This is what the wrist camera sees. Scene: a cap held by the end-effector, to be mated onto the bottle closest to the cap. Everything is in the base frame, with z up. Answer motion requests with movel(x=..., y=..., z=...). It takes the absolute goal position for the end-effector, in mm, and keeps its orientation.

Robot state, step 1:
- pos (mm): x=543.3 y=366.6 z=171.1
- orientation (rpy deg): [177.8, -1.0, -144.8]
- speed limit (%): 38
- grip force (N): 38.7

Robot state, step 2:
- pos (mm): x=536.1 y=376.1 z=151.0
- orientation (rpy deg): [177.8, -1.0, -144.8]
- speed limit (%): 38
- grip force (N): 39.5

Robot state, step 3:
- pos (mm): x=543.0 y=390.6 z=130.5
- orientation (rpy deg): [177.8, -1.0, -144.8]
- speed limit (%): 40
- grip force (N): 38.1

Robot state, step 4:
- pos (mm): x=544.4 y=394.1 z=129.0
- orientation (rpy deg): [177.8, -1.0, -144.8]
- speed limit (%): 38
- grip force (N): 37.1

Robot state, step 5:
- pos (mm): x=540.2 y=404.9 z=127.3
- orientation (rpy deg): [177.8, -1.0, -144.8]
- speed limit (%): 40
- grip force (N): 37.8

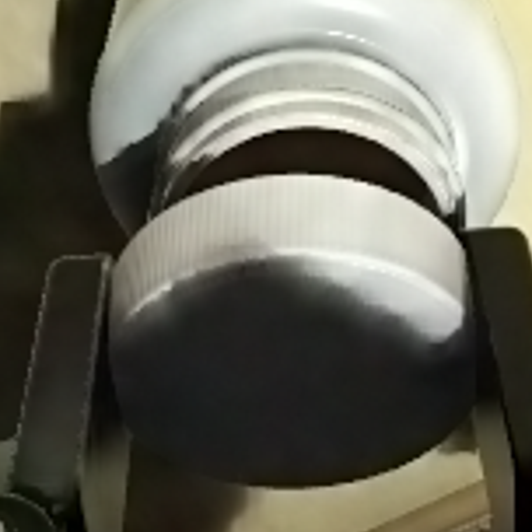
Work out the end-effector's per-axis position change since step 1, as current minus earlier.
x=-3.1 y=38.3 z=-43.8

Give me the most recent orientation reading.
[177.8, -1.0, -144.8]
